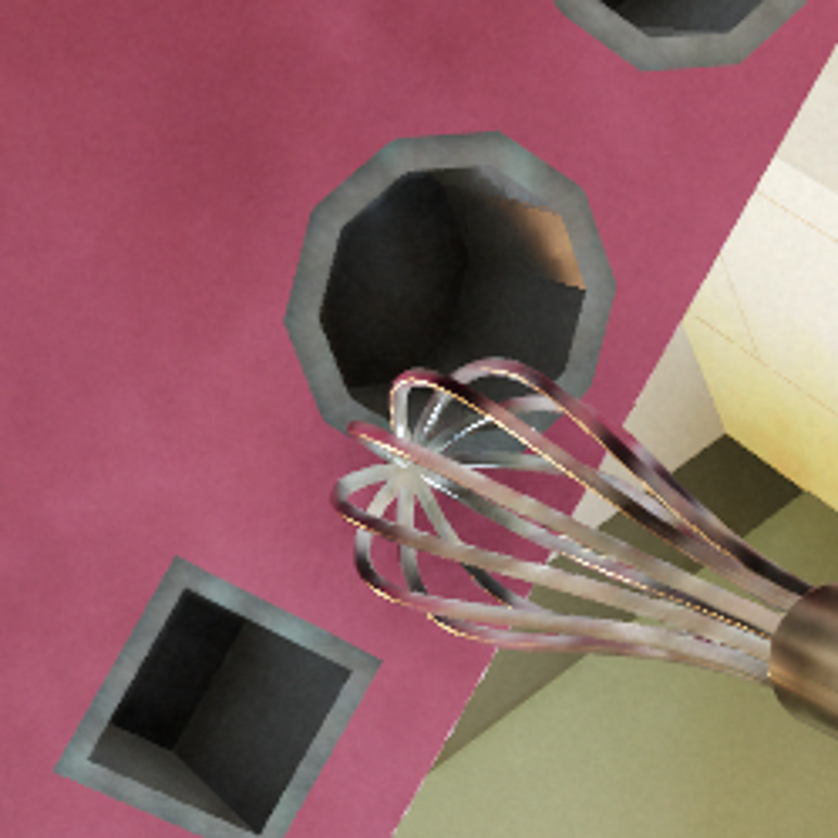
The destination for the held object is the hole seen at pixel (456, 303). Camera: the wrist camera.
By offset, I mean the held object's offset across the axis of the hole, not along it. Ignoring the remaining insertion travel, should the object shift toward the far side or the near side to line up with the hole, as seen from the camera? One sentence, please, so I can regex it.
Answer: It should shift toward the far side.

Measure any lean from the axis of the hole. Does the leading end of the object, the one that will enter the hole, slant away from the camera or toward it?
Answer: toward

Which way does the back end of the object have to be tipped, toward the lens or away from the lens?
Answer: Toward the lens

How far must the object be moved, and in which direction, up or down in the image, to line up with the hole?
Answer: 12.6 mm up

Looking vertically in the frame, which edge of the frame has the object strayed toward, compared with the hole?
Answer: The bottom edge
